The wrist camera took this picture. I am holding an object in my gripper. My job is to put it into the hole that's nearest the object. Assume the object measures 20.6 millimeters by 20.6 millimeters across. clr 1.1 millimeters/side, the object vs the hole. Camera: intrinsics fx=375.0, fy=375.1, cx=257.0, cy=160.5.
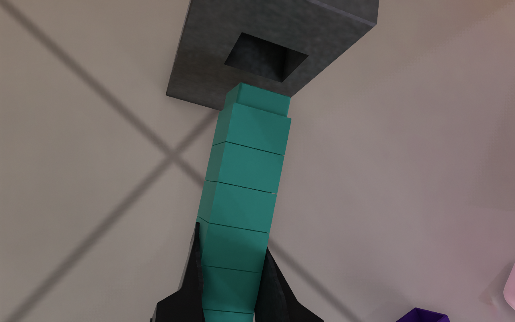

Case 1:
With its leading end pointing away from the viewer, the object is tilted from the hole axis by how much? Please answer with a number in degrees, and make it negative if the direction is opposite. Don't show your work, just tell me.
-9
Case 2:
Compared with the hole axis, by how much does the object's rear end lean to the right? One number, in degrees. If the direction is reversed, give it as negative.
-1
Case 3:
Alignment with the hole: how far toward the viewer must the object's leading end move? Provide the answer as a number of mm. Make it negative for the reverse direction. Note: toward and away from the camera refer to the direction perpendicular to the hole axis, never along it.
+9
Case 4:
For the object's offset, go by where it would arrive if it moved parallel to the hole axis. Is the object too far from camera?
Yes
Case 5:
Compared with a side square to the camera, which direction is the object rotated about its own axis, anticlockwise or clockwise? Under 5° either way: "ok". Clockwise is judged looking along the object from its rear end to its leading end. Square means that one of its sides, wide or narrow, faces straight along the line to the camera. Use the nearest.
clockwise
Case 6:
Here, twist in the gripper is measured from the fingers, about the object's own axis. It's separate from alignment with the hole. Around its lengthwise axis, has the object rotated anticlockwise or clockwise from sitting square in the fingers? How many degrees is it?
2° clockwise
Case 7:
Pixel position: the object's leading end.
x=257, y=94
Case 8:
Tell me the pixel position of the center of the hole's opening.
x=263, y=60
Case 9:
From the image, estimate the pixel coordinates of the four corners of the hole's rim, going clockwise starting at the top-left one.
x=241, y=32, x=308, y=55, x=281, y=82, x=223, y=64
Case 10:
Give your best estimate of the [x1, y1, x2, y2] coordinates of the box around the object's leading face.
[226, 81, 291, 106]
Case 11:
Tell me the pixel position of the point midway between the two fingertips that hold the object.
x=227, y=235
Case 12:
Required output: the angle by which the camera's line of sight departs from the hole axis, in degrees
60
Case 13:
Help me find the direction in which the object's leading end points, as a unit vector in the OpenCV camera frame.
[0.19, -0.98, 0.10]
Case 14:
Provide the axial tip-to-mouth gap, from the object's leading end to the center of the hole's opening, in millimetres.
9
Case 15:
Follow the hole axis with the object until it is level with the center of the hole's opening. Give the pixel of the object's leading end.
x=261, y=72
